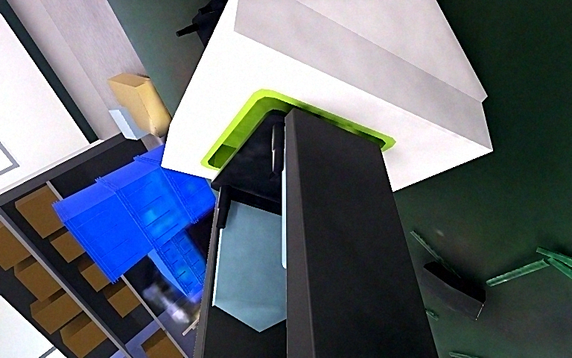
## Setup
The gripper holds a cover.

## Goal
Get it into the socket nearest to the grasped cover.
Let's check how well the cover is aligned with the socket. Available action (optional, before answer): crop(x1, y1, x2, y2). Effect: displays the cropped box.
crop(110, 0, 460, 350)
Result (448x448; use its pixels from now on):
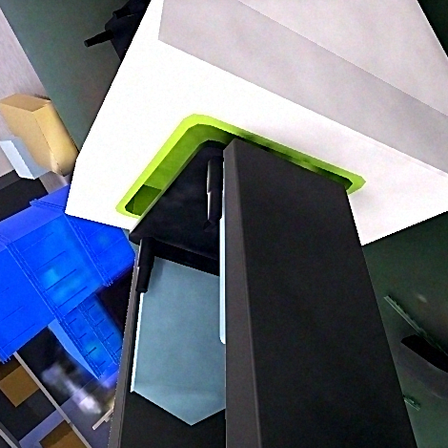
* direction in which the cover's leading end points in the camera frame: [0.03, -0.83, 0.56]
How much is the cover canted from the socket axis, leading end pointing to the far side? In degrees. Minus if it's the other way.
+10
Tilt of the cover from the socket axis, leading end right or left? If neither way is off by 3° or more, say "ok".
ok
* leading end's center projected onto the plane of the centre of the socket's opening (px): (230, 198)
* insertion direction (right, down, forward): [0.04, -0.91, 0.41]
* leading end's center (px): (229, 217)
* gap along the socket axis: 6 mm
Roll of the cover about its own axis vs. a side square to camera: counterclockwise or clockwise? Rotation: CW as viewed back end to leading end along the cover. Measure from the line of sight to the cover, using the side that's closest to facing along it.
clockwise
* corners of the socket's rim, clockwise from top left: (195, 119), (359, 182), (249, 245), (121, 211)
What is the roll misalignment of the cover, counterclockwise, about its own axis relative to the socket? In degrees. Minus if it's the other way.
-2
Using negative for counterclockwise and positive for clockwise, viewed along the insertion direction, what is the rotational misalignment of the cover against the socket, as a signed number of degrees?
+2°
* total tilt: 10°
